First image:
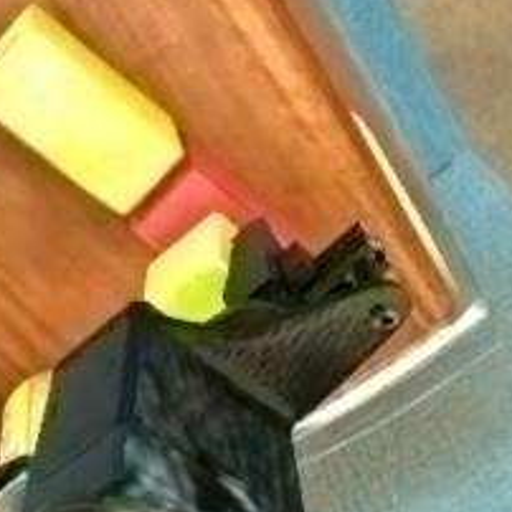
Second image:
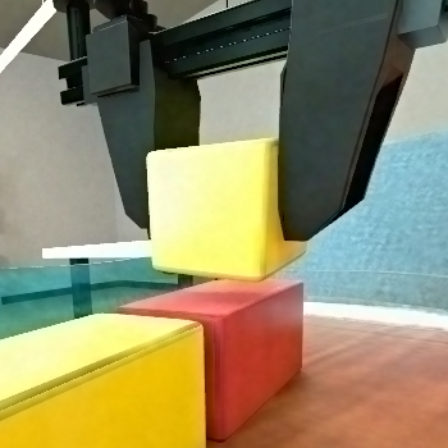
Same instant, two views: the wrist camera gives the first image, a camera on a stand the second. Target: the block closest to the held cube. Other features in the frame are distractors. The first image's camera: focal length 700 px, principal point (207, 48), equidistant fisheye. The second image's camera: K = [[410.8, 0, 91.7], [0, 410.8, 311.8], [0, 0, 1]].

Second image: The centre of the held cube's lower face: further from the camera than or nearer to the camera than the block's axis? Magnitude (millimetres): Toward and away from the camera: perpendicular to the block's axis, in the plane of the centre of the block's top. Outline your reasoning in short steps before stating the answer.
The second image: leading end at (228, 263), block at (219, 291)
The first image: leading end at (214, 268), block at (233, 251)
Let g be the gap along the axis, d the offset away from the second image's camera, and s the offset to the right in the second image
s ≈ 2.5 mm
In the second image it looks 7.4 mm out along the axis: 0.99 g + 0.14 d = 7.4
In the first image it looks -7.2 mm across the axis (right is positive): 0.78 d - 0.62 s = -7.2
Solving: g = 8.5 mm, d = -7.2 mm
=> 7.2 mm nearer

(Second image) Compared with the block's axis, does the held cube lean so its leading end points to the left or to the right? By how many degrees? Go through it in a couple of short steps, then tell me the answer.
Leading end at (228, 263)
20 mm back along its center line: (230, 183)
If it were straight, that would be at (227, 183)
The difference has a component of 2.0 px to the right
At about 4.26 px/mm, that's 2.0 / 4.26 = 0.5 mm
Its rear end leans asin(0.5 / 20) = 1° that way, so its leading end points to the left
=> 1 deg left

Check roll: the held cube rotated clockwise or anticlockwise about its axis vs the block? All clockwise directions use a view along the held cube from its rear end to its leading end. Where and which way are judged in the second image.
clockwise

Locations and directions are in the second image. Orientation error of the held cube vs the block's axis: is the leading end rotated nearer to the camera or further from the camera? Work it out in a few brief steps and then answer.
If it were straight, the held cube would be seen about 86° from end-on
It's seen about 75° from end-on
Its rear end leans 86 - 75 = 11° nearer to the camera, so its leading end points further from the camera
=> further

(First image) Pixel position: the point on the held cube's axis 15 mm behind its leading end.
(214, 294)

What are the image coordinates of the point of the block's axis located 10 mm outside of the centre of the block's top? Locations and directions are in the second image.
(218, 256)

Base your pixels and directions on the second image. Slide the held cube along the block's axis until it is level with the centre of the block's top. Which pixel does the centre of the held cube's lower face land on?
(229, 295)

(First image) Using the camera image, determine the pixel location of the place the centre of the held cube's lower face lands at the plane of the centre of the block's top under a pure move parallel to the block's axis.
(209, 253)

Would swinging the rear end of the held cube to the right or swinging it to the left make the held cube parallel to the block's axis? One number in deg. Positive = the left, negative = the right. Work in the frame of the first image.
-9

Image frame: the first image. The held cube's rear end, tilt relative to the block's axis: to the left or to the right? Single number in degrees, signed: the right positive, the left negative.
-9
